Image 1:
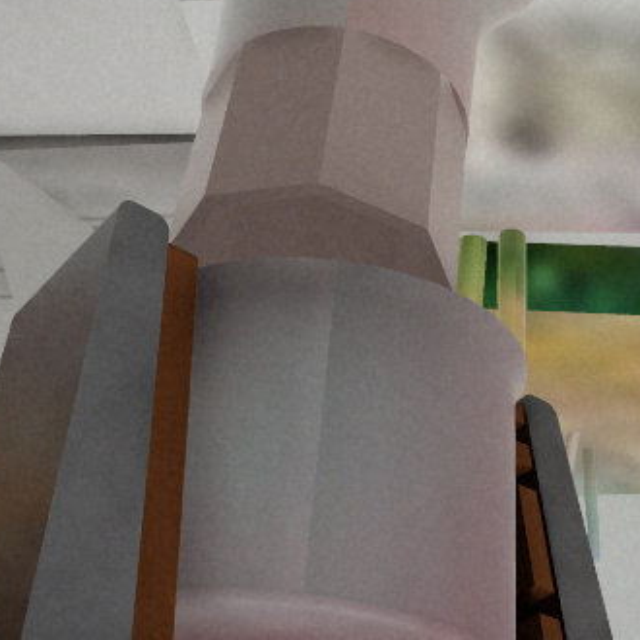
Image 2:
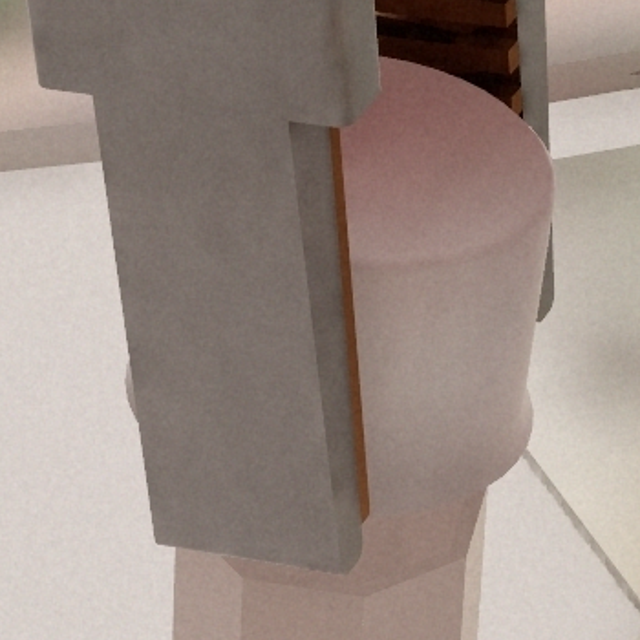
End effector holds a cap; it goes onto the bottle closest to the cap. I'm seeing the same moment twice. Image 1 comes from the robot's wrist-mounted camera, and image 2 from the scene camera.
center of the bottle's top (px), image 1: (308, 278)
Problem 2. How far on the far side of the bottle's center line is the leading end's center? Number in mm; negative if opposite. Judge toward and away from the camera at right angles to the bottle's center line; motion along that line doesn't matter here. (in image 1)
-0.3
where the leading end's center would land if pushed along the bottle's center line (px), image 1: (335, 280)
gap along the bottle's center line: 8.2 mm
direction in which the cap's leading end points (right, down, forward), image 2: [-0.10, 0.81, 0.58]
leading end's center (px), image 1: (322, 365)
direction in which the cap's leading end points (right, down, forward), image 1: [0.10, -0.80, 0.59]
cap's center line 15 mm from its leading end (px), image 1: (302, 558)
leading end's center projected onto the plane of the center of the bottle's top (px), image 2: (325, 479)
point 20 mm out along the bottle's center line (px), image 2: (343, 289)
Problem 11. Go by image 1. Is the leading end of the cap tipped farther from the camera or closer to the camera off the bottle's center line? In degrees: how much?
closer, 4.5 degrees
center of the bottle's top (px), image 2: (333, 497)
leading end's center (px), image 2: (329, 396)
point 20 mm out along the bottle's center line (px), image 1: (269, 505)
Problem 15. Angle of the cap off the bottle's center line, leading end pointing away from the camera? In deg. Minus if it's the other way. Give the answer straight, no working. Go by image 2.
-3.3
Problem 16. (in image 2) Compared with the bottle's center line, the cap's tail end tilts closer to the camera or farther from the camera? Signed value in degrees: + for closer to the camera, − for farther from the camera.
-3.3
